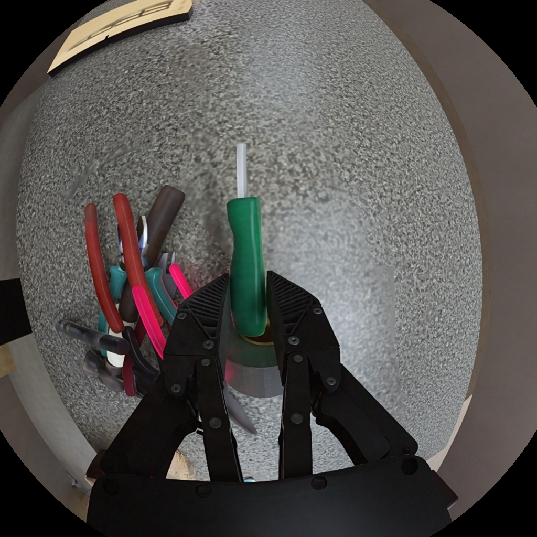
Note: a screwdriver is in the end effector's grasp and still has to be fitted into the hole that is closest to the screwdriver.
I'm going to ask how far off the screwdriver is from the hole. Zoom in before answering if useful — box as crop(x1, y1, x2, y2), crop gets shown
crop(190, 230, 350, 390)
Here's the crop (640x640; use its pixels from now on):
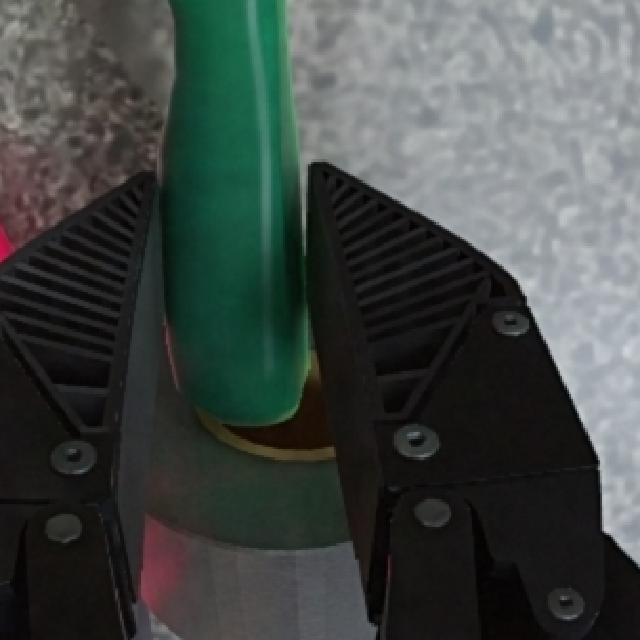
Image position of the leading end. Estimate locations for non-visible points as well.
[251, 411]
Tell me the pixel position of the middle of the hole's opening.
[288, 400]
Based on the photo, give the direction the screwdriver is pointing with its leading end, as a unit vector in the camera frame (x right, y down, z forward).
[0.04, 0.97, 0.25]
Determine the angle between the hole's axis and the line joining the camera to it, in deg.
47.4°
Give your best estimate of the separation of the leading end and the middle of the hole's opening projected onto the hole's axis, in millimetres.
1.8 mm
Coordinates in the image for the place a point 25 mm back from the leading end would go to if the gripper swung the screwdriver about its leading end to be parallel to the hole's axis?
[243, 303]
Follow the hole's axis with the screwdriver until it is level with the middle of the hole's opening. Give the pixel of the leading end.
[251, 418]
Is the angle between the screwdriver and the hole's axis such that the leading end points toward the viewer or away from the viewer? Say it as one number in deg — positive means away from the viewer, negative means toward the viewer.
-11.9
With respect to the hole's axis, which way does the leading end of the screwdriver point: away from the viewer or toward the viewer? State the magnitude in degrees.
Toward, 11.9°
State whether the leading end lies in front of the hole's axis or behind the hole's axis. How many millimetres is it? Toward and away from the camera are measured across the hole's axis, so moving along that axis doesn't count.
In front, 4.5 mm
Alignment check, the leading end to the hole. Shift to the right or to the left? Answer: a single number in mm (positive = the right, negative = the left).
7.0
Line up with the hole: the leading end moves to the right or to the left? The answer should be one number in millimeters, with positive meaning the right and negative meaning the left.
7.0
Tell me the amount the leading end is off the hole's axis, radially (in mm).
8.3 mm
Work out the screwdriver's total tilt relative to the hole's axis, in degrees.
11.9°
